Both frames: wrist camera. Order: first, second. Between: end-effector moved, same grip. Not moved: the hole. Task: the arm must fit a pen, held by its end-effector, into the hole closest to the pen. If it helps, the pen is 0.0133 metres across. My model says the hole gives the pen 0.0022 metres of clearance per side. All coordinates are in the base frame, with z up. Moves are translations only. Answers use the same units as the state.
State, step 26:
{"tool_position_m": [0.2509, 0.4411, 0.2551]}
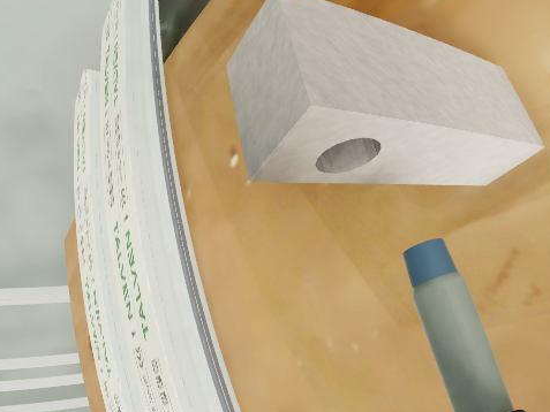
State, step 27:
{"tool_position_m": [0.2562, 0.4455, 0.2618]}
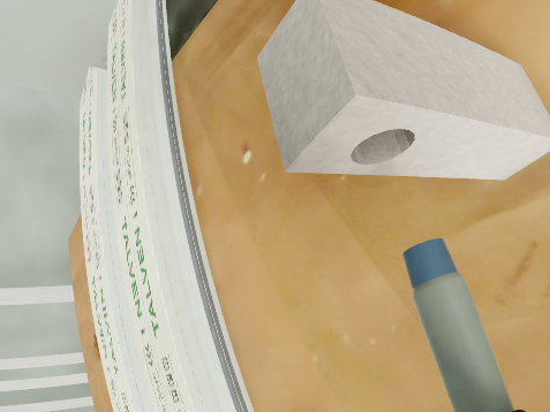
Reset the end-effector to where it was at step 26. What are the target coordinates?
[0.2509, 0.4411, 0.2551]
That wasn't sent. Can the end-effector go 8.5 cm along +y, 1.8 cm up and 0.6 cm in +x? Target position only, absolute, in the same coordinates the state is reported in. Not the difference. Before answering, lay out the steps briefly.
Now at [0.2562, 0.4455, 0.2618]
Move by [0.0060, 0.0850, 0.0180]
x: 0.2562 + 0.0060 = 0.2622
y: 0.4455 + 0.0850 = 0.5305
z: 0.2618 + 0.0180 = 0.2798
Final answer: [0.2622, 0.5305, 0.2798]
